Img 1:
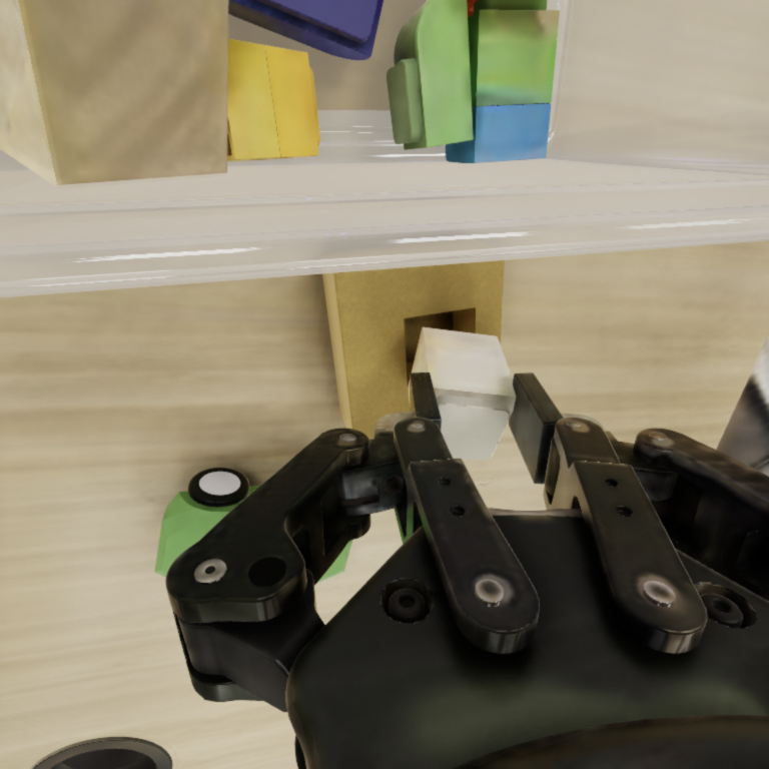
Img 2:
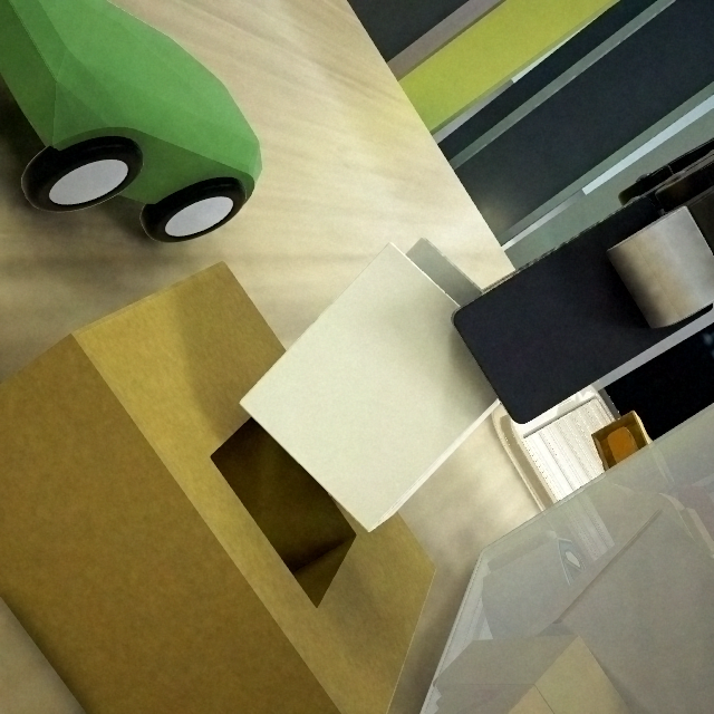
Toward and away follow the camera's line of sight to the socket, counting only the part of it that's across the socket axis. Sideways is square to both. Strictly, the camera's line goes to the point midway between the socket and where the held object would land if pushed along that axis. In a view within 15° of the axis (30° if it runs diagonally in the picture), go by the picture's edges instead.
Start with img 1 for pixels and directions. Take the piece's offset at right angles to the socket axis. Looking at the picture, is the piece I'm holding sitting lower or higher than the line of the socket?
lower

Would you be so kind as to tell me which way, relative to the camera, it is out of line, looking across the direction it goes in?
Away from the camera

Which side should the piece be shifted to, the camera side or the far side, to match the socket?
The camera side, 2.7 mm.

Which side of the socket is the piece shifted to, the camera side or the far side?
The far side, 2.7 mm.

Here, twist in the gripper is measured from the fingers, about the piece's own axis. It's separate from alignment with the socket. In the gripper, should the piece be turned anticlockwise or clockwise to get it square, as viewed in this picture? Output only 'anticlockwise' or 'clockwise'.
anticlockwise

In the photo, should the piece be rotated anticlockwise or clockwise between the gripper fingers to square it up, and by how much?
It should be rotated 10° anticlockwise between the fingers.

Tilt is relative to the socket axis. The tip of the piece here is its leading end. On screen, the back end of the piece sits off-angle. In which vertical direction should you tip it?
Up

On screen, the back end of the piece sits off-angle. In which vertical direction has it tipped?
Down

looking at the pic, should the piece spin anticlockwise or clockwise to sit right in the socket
anticlockwise

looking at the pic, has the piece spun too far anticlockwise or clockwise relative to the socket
clockwise

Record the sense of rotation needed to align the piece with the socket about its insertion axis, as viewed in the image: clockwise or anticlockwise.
anticlockwise
